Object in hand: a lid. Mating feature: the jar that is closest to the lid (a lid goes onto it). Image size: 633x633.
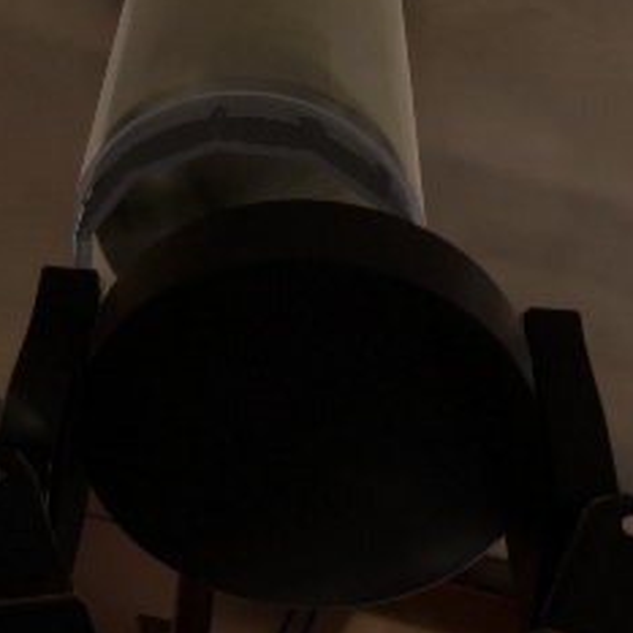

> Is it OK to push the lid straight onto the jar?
Not yet. Swing the lid's back end 3 deg nearer to the camera, pivoting on its leading end. Move the lid 9 mm to the left and 4 mm further from the camera. Then push it straight on.
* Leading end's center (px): (309, 380)
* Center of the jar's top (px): (243, 297)
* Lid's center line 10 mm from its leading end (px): (307, 435)
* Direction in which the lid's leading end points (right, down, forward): [0.03, -0.59, 0.80]
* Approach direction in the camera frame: [0.03, -0.56, 0.83]
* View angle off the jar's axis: 33 deg
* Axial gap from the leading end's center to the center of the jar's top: 24 mm
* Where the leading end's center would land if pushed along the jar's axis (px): (313, 274)
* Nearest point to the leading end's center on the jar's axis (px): (232, 405)
